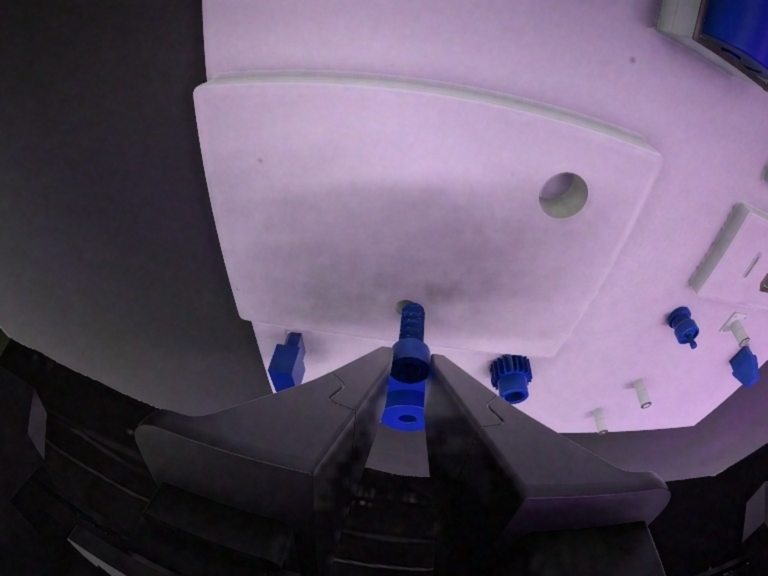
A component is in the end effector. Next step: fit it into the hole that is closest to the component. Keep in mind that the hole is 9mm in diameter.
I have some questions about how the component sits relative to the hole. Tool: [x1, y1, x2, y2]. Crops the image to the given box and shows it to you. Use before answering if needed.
[350, 240, 510, 400]
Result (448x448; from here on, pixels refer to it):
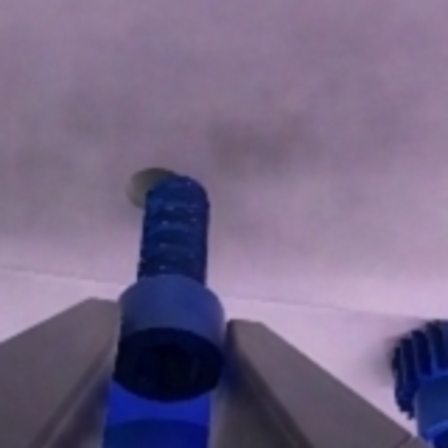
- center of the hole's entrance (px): x=157, y=191
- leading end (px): x=177, y=200
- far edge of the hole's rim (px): x=156, y=213
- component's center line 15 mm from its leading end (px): x=174, y=280
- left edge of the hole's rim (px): x=125, y=189
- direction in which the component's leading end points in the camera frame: [0.09, -0.58, 0.81]
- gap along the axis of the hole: 10 mm
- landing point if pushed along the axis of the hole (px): x=180, y=149
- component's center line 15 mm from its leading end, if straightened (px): x=172, y=291
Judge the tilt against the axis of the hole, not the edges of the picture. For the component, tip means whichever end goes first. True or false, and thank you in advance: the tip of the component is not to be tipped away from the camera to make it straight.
True
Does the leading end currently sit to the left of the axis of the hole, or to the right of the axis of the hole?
right
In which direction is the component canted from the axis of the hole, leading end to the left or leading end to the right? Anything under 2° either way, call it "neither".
neither
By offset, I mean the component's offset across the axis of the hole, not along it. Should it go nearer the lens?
No
